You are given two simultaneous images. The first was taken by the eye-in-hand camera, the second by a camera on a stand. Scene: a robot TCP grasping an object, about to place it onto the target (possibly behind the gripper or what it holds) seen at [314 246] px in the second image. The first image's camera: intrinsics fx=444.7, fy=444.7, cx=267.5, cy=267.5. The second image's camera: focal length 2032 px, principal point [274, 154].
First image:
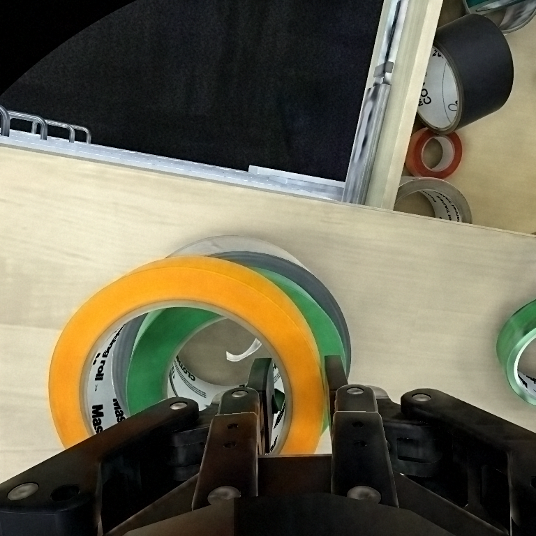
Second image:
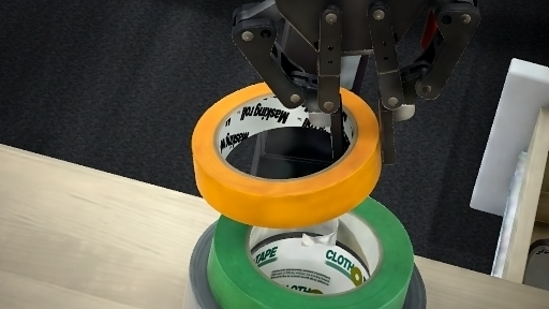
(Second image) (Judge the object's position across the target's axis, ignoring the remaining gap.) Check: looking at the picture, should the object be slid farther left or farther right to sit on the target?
Farther right
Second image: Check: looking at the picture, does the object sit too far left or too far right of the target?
Too far left
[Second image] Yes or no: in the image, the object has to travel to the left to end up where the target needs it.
No
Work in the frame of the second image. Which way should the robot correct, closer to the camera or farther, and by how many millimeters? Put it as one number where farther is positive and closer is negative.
-22.7 mm
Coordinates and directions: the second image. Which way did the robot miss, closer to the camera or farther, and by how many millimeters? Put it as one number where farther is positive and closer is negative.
+22.7 mm
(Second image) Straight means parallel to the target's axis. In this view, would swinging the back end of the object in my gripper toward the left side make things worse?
Yes
